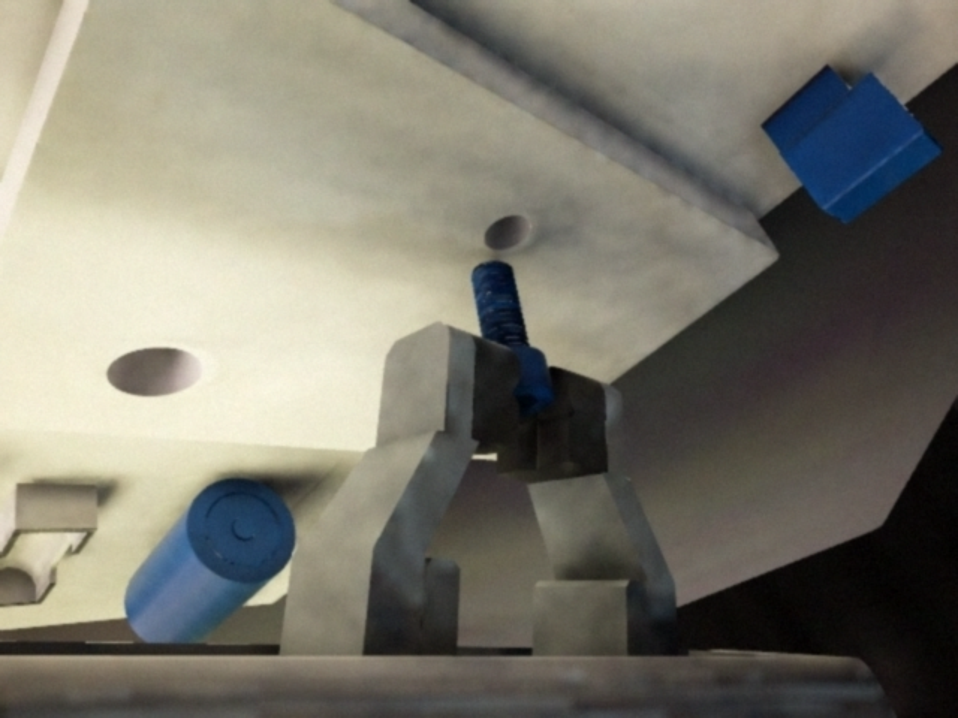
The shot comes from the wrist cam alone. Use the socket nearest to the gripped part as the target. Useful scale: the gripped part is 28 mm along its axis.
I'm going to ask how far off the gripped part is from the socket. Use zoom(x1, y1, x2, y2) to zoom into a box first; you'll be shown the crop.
zoom(390, 220, 570, 400)
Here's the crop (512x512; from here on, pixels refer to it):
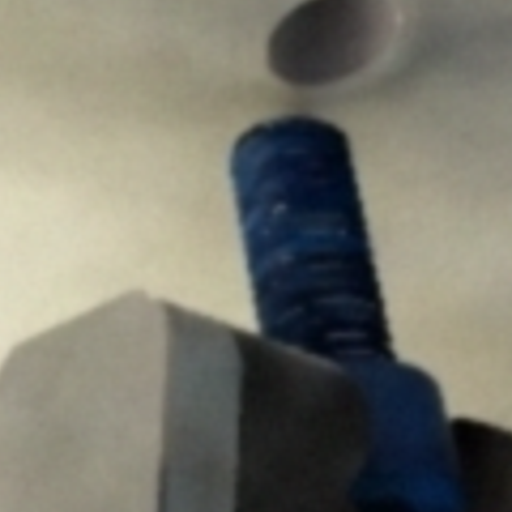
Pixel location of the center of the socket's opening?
[333, 38]
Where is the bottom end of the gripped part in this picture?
[287, 149]
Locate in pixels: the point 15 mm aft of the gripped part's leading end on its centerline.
[325, 340]
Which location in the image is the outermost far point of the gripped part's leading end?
[302, 182]
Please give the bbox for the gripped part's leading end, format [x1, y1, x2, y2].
[227, 111, 348, 186]
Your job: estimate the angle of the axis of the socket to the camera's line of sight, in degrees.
52
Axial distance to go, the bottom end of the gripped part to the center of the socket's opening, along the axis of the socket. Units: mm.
5 mm
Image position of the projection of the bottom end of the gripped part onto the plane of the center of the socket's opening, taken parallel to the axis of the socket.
[264, 91]
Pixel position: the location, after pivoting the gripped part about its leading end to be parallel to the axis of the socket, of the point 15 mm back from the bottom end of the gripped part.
[360, 331]
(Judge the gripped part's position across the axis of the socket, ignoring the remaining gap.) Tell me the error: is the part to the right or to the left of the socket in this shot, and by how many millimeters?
To the left, 6 millimeters
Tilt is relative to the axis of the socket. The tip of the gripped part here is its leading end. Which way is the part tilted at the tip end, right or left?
Right
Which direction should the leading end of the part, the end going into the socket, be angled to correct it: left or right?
left
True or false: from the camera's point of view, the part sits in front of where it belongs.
False
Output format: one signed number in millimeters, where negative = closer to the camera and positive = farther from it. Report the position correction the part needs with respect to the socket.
-2
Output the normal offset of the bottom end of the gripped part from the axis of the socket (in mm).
6
